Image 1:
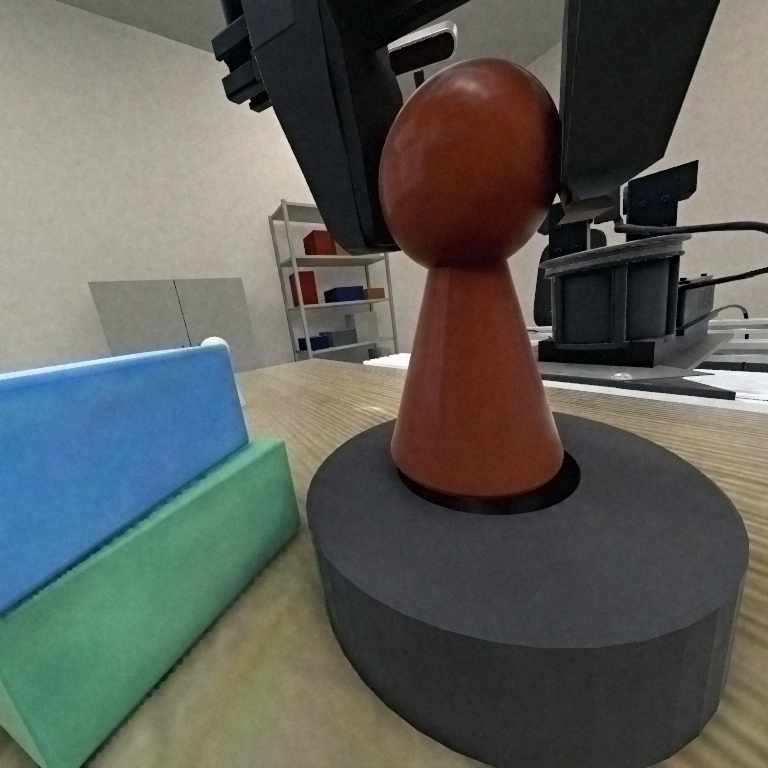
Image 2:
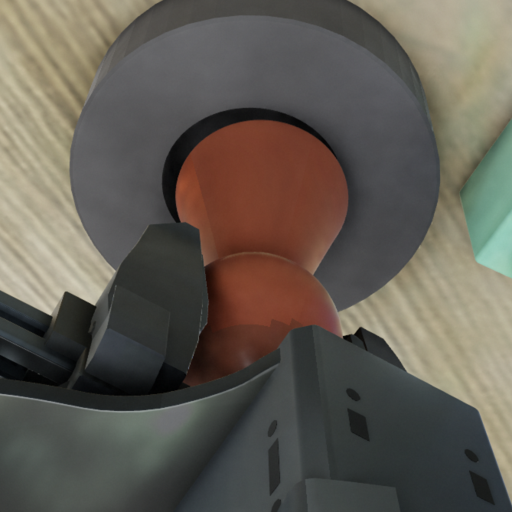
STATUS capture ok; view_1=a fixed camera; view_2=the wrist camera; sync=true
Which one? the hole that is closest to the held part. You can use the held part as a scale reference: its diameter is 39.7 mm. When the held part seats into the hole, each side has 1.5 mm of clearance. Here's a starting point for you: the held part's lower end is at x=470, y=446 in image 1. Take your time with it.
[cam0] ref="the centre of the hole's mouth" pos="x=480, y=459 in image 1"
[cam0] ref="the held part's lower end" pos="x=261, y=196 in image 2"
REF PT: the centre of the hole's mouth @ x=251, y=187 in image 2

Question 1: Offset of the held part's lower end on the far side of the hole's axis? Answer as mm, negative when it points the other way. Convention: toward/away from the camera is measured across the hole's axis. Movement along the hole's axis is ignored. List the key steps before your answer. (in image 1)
Image 1: leading end at x=470, y=446, hole at x=480, y=459
Image 2: leading end at x=261, y=196, hole at x=251, y=187
Let g be the gap along the axis, d the offset away from image 1's camera, and s the offset to the right in image 1
s ≈ -2.2 mm
In image 1 it looks 3.2 mm out along the axis: 0.88 g + 0.47 d + 0.01 s = 3.2
In image 2 it looks 1.9 mm out along the axis: 0.55 g + 0.81 d - 0.22 s = 1.9
Solving: g = 4.3 mm, d = -1.2 mm
Answer: -1.2
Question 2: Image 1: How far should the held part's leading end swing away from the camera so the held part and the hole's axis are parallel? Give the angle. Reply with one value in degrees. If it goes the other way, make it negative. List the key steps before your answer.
If it were straight, the held part would be seen about 64° from end-on
It's seen about 58° from end-on
Its tail end leans 64 - 58 = 6° closer to the camera, so its leading end points farther from the camera
Answer: -6
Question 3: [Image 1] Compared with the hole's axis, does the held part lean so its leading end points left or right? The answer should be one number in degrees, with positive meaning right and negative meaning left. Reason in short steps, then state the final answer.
Leading end at x=470, y=446
50 mm back along its center line: x=465, y=223
If it were straight, that would be at x=458, y=229
The difference has a component of 7.7 px right
At about 5.16 px/mm, that's 7.7 / 5.16 = 1.5 mm
Its tail end leans asin(1.5 / 50) = 2° that way, so its leading end points left
Answer: -2
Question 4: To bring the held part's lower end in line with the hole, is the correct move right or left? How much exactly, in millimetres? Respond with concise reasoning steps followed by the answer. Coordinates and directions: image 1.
Leading end at x=470, y=446, hole at x=480, y=459
Gap along the axis ≈ 4.2 mm
Pushed straight in, it lands at x=471, y=461
Its miss has a component of 9.0 px left
Scale that way ≈ 4.13 px/mm
Offset = 9.0 / 4.13 = 2.2 mm
Answer: 2.2 mm right
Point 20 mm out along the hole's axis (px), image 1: x=476, y=383
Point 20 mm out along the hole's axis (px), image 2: x=248, y=237
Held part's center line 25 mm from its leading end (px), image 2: x=258, y=251
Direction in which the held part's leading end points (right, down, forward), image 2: [0.08, -0.42, 0.90]
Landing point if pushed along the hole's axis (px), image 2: x=262, y=186
